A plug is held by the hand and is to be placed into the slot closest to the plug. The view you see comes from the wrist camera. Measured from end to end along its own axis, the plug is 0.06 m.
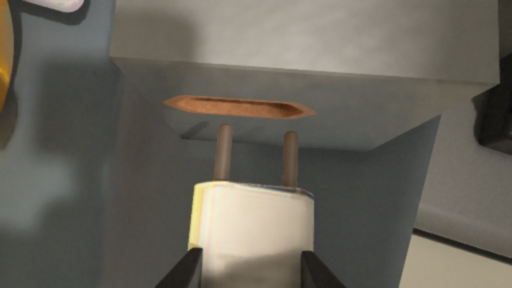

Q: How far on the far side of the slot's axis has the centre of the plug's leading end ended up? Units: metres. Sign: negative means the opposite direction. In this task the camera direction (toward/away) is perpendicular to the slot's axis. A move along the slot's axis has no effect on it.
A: -0.001
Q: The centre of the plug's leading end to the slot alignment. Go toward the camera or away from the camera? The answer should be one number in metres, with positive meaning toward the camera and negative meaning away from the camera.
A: -0.001
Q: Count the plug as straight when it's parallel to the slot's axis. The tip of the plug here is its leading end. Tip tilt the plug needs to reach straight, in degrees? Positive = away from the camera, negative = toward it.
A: -10°
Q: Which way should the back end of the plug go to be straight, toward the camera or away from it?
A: Away from the camera, by 10°.
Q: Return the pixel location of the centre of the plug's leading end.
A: (258, 128)
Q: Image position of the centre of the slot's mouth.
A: (240, 108)
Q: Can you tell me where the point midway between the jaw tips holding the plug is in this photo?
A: (251, 267)
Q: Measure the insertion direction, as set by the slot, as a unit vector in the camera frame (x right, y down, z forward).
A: [0.07, -0.99, 0.16]
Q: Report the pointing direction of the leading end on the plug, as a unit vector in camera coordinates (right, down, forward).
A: [0.06, -0.94, 0.33]
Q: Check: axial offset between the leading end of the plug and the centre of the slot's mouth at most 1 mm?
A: No
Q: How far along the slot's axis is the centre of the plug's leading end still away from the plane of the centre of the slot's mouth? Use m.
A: 0.006 m
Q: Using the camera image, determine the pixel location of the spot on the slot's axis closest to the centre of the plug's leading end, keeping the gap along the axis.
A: (238, 127)
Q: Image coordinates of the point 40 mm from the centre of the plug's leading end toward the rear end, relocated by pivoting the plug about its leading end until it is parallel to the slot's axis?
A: (249, 266)
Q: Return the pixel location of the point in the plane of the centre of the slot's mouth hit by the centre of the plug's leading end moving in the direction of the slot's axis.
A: (260, 108)
